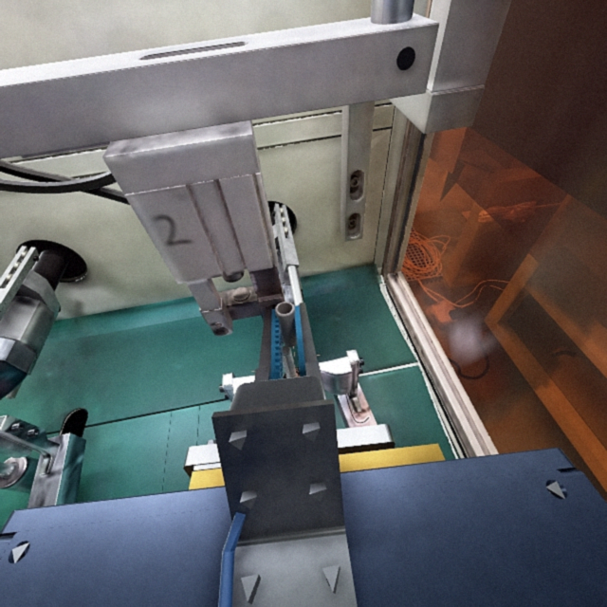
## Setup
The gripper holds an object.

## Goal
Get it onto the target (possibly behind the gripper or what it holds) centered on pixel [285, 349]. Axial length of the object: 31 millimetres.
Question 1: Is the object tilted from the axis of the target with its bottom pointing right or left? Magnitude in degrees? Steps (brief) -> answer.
Bottom at (290, 341)
30 mm back along its center line: (284, 308)
If it were straight, that would be at (284, 312)
The difference has a component of 1.4 px right
At about 1.83 px/mm, that's 1.4 / 1.83 = 0.8 mm
Its back end leans asin(0.8 / 30) = 2° that way, so its bottom points left
=> Left, 2°

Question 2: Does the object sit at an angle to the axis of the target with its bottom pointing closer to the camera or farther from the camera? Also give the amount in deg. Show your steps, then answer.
If it were straight, the object would be seen about 32° from end-on
It's seen about 37° from end-on
Its back end leans 37 - 32 = 5° farther from the camera, so its bottom points closer to the camera
=> Closer, 5°

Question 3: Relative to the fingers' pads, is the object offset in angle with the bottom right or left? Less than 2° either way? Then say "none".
none
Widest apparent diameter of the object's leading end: 15 px
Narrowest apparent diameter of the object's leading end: 12 px
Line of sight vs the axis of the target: 31°
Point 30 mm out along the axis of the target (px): (278, 322)
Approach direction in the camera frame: [0.08, 0.63, 0.78]
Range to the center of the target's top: 19.3 cm
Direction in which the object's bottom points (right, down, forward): [0.07, 0.68, 0.73]
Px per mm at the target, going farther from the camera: 1.4
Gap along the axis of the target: 6.9 mm
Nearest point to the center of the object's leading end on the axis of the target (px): (283, 344)
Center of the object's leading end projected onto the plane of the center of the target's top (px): (291, 346)
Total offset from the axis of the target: 4.8 mm
